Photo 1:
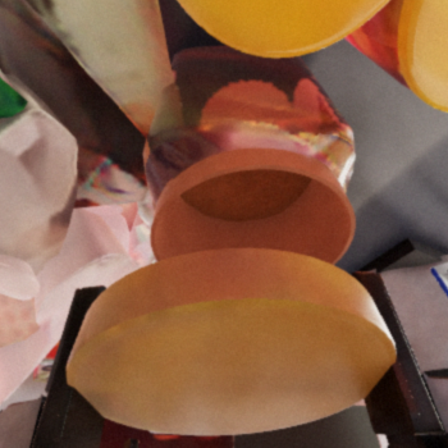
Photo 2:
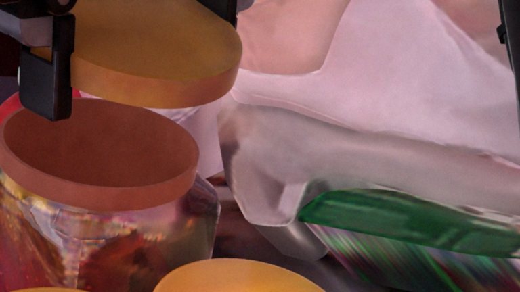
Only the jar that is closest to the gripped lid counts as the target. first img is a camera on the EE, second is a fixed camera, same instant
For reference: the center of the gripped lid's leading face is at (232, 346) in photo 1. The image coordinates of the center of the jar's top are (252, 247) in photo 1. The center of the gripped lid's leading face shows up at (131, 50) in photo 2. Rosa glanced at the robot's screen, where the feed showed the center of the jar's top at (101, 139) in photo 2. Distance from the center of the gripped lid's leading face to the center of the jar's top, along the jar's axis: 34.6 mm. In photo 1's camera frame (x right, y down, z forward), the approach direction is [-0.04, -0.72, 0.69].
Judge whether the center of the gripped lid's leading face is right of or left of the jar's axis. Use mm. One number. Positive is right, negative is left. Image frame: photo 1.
-9.1
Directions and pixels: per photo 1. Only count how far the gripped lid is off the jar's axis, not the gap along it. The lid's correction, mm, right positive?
9.1 mm
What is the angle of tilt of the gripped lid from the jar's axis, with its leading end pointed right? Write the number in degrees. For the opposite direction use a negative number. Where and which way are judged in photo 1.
-1
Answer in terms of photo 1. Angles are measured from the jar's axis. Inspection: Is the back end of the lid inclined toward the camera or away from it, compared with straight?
The back end is inclined 7° toward the camera.
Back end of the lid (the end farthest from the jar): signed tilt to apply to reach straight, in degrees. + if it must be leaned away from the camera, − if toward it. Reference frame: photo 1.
7°
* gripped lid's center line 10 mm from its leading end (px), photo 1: (234, 385)
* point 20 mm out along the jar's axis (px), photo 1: (258, 297)
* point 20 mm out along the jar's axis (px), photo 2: (107, 91)
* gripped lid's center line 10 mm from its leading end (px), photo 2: (136, 26)
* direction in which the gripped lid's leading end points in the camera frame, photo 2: [-0.26, 0.82, 0.51]
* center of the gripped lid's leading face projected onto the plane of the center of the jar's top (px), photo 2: (119, 134)
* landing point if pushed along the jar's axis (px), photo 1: (228, 249)
